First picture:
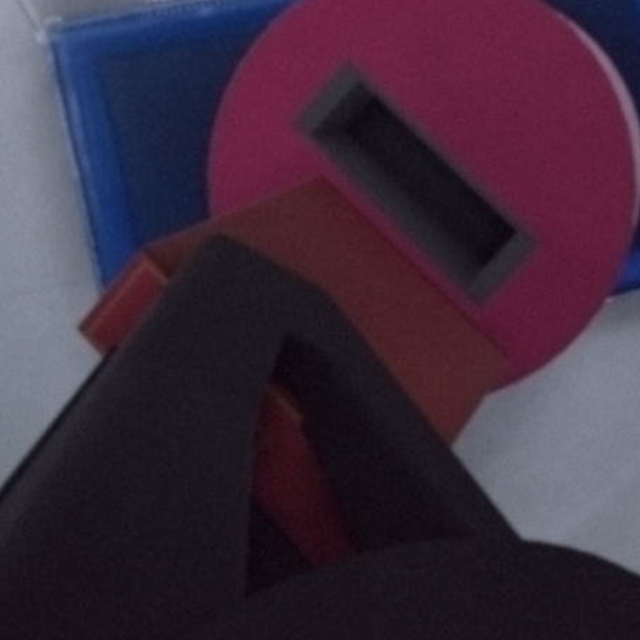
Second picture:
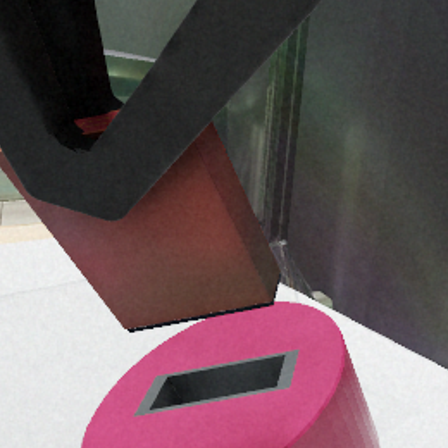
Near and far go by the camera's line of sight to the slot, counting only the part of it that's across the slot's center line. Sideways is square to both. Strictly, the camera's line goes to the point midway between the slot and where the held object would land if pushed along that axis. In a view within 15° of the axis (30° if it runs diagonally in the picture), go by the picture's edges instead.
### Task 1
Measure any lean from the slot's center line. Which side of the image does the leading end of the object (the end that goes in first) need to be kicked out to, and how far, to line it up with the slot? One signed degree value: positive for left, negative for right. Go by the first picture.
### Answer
4°
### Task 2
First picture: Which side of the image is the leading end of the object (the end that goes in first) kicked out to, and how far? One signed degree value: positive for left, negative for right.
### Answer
-4°
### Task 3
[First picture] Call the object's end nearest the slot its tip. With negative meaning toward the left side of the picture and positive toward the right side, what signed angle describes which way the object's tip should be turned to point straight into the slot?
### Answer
-4°
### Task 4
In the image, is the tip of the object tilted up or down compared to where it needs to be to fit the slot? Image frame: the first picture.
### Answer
up
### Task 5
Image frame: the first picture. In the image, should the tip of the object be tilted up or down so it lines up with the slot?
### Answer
down
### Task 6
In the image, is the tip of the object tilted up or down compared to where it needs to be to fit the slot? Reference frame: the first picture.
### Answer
up
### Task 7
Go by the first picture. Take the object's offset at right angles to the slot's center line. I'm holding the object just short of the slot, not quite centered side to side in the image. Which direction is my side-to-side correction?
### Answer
Leftward.
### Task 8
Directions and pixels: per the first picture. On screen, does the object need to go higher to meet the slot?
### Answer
Yes
